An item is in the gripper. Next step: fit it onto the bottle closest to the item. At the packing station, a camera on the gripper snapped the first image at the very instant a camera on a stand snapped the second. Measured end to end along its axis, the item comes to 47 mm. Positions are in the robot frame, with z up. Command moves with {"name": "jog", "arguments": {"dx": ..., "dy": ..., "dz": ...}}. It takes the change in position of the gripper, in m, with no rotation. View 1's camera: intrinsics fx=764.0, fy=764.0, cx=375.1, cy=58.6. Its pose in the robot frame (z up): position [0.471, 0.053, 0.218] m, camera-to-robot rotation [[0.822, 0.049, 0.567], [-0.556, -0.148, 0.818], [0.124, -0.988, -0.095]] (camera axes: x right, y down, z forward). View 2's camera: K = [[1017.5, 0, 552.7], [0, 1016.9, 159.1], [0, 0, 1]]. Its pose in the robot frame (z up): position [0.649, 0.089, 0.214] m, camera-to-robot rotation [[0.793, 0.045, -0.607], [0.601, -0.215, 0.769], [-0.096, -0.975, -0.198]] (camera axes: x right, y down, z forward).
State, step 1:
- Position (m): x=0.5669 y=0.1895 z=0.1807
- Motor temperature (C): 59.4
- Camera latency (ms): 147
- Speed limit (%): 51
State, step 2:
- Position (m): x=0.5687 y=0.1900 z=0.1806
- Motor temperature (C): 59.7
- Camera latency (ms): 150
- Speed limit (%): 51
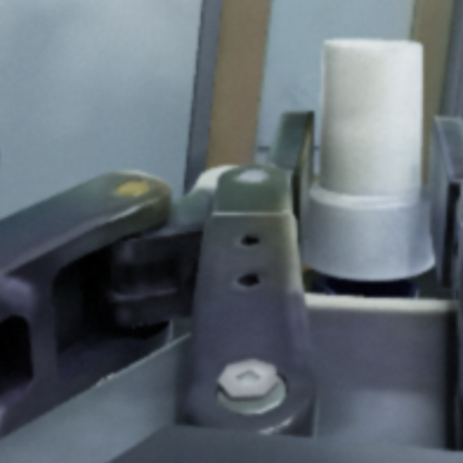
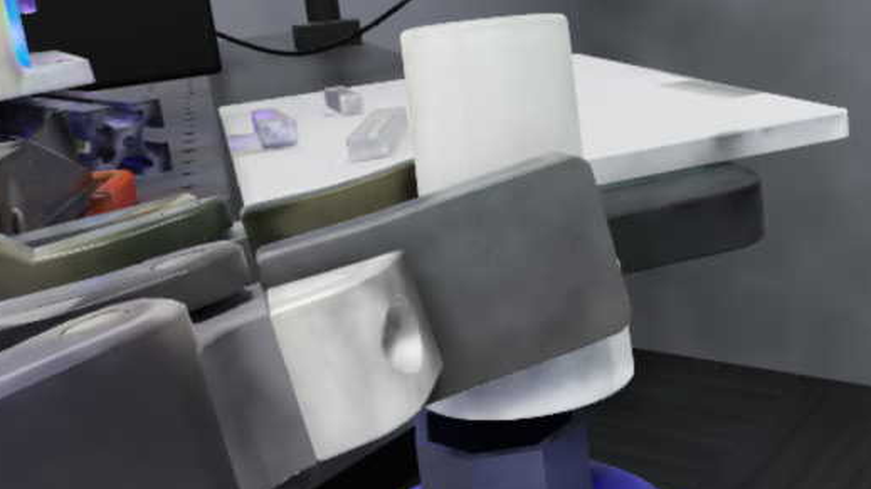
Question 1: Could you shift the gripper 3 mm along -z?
{"name": "jog", "arguments": {"dx": 0.0000, "dy": 0.0000, "dz": -0.0030}}

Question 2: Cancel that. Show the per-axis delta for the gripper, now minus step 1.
x=0.0018 y=0.0005 z=-0.0001

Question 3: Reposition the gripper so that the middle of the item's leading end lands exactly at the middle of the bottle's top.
{"name": "jog", "arguments": {"dx": -0.0023, "dy": -0.0035, "dz": -0.0039}}
